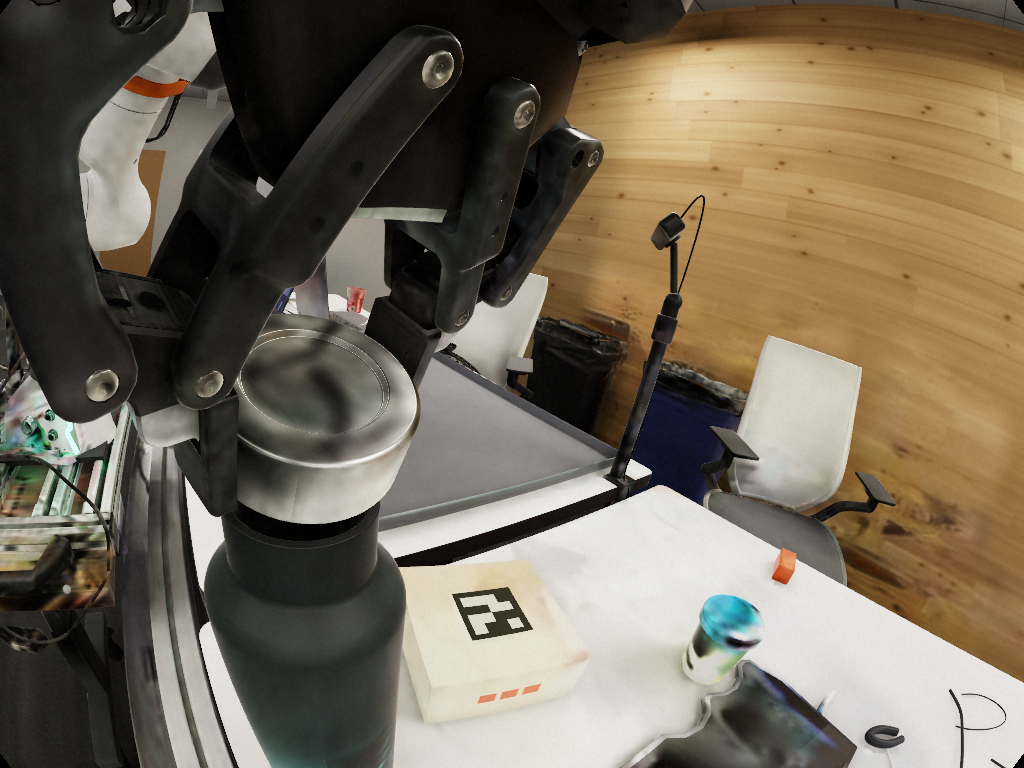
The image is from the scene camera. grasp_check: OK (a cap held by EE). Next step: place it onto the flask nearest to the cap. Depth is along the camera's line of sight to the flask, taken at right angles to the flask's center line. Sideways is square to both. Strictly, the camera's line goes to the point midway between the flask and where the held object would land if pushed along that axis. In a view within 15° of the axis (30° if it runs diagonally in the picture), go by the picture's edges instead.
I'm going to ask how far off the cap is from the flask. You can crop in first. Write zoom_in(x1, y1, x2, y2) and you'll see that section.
zoom_in(160, 260, 460, 560)
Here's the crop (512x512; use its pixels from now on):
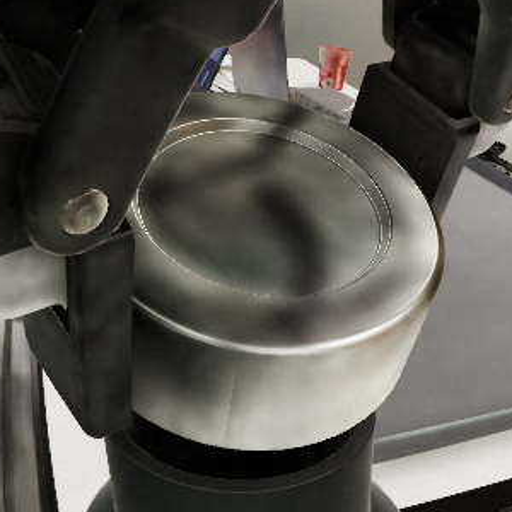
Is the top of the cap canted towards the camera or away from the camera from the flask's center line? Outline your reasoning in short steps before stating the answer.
If it were straight, the cap would be seen about 63° from end-on
It's seen about 44° from end-on
Its top leans 63 - 44 = 19° towards the camera, so its lower end points away from the camera
Final answer: towards
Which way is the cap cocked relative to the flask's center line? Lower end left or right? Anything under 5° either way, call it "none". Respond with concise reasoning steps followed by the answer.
Lower end at (240, 301)
20 mm back along its center line: (261, 205)
If it were straight, that would be at (246, 181)
The difference has a component of 16.2 px right
At about 6.6 px/mm, that's 16.2 / 6.6 = 2.5 mm
Its top leans asin(2.5 / 20) = 7° that way, so its lower end points left
Final answer: left
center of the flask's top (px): (237, 398)
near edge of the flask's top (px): (241, 492)
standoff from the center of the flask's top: 18.5 mm
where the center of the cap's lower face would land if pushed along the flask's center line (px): (240, 398)
